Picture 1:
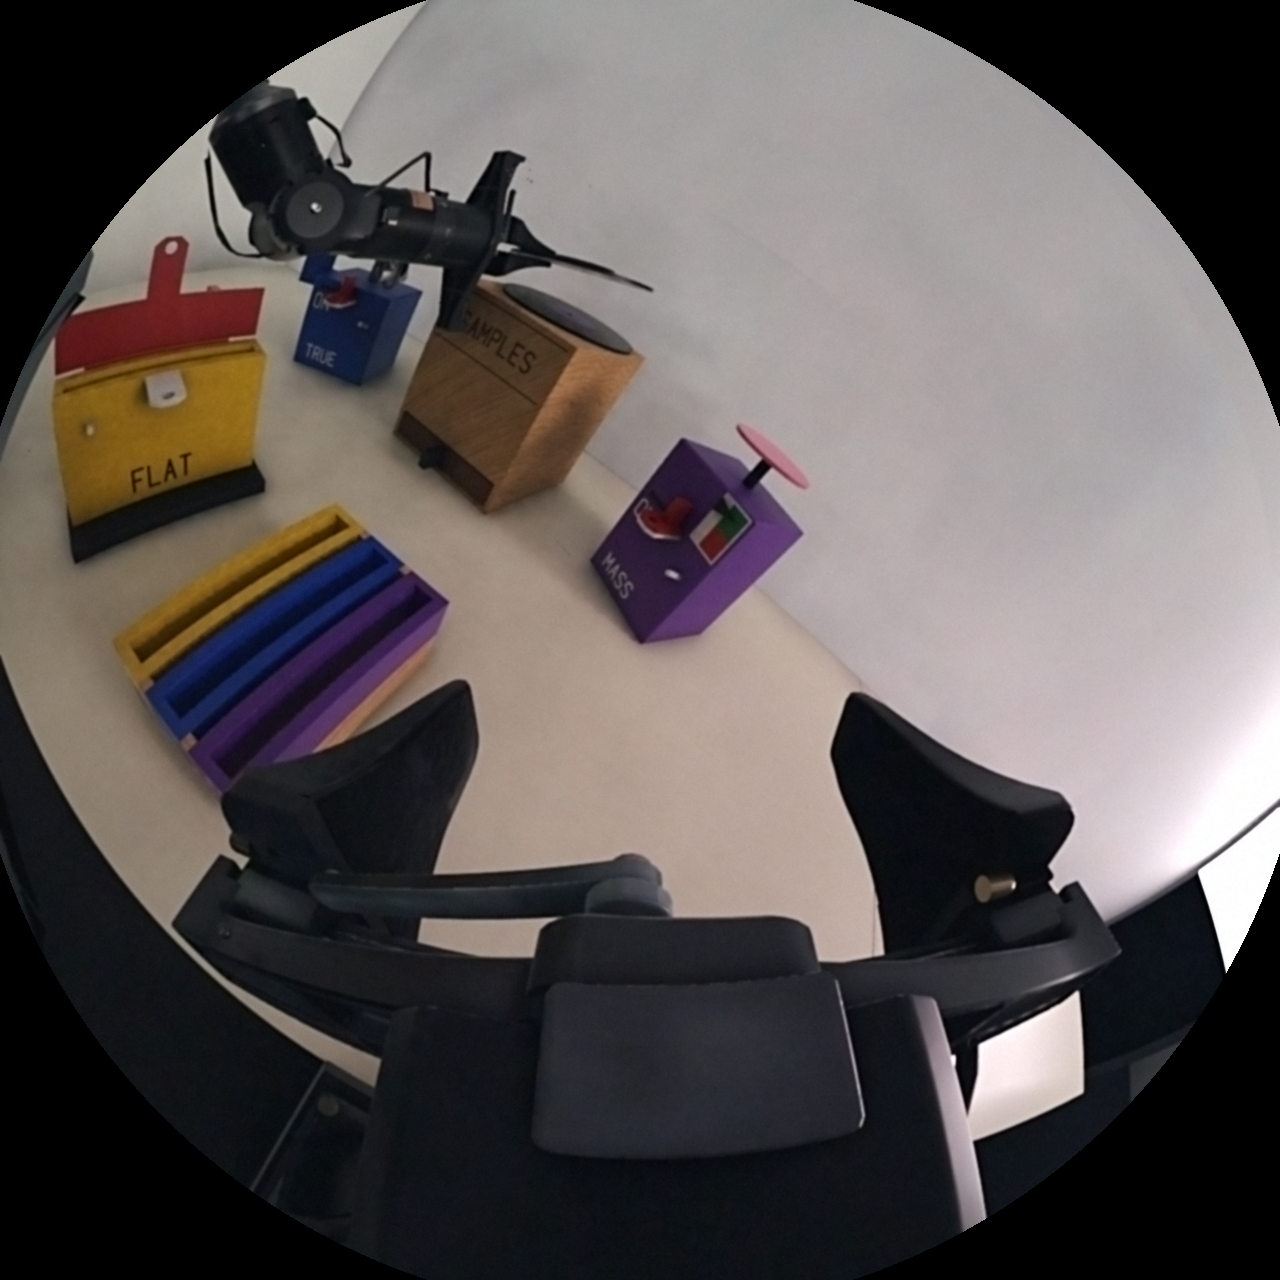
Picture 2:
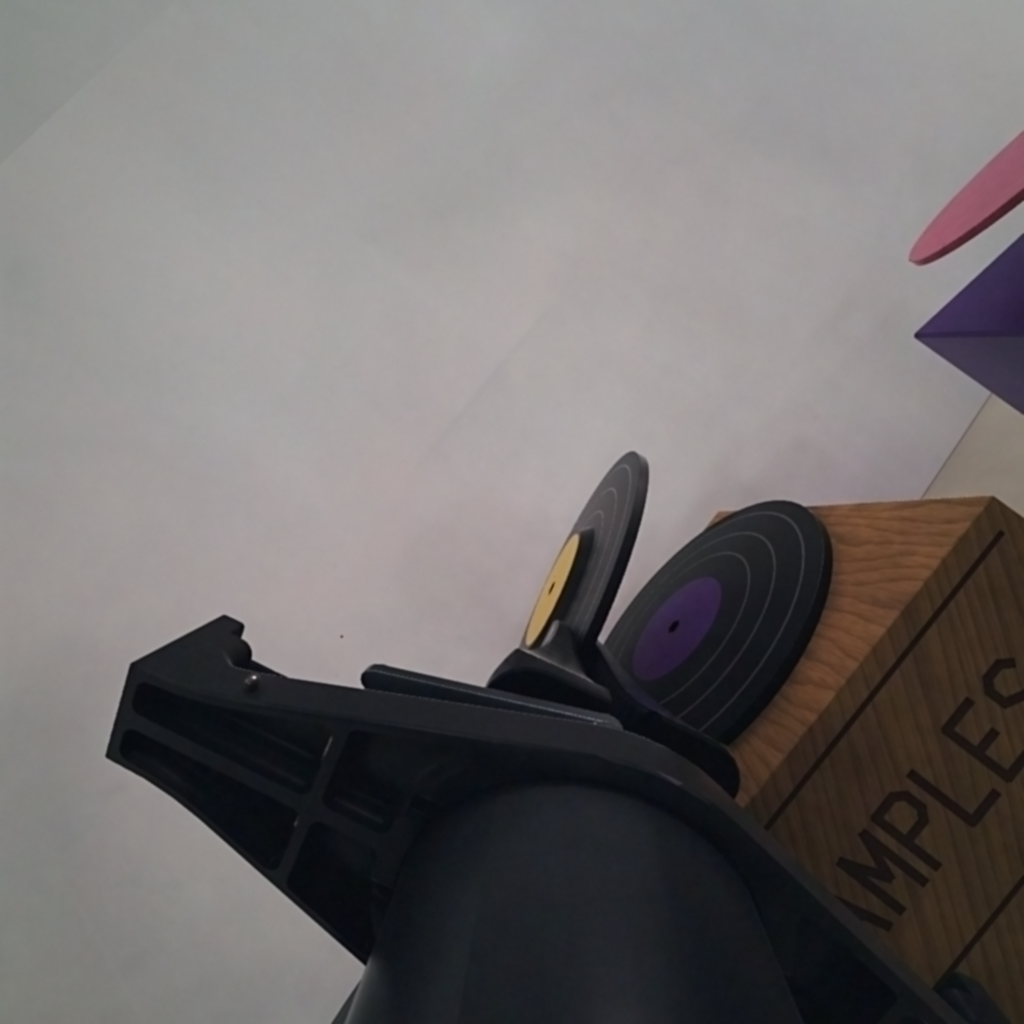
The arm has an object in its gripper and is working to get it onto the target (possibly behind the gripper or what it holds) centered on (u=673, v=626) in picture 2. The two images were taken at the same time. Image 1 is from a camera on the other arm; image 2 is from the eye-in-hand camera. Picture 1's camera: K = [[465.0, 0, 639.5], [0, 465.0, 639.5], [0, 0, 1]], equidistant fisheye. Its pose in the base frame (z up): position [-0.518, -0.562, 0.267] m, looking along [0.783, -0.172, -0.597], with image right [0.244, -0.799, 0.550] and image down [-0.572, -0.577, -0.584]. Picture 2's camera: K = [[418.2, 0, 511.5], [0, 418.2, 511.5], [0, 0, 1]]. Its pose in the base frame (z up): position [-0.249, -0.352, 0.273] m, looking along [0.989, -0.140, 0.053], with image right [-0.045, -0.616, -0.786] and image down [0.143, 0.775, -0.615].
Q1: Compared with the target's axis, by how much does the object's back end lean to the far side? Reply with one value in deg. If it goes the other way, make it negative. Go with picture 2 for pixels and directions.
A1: -1
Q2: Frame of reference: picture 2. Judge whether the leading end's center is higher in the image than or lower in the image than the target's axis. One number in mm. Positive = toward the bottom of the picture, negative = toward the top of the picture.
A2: 19
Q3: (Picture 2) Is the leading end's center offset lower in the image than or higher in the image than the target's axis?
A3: Lower
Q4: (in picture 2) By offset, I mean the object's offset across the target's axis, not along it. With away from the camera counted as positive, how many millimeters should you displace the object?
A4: -5 mm
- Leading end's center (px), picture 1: [582, 270]
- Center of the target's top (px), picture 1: [570, 314]
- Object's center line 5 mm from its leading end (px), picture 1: [583, 265]
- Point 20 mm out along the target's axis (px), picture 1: [580, 298]
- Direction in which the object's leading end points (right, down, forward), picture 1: [-0.36, 0.70, 0.62]
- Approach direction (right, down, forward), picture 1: [-0.55, 0.58, 0.60]
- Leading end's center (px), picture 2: [568, 596]
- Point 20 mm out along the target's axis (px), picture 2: [639, 599]
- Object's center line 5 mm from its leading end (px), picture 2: [559, 591]
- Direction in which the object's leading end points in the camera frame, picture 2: [0.90, 0.43, -0.02]
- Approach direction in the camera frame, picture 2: [0.79, 0.62, -0.05]
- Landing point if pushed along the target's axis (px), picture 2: [644, 656]
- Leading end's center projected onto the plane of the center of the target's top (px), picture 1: [558, 306]
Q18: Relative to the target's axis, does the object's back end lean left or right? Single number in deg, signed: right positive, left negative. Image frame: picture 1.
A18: -12
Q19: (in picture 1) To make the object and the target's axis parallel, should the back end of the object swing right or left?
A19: Right
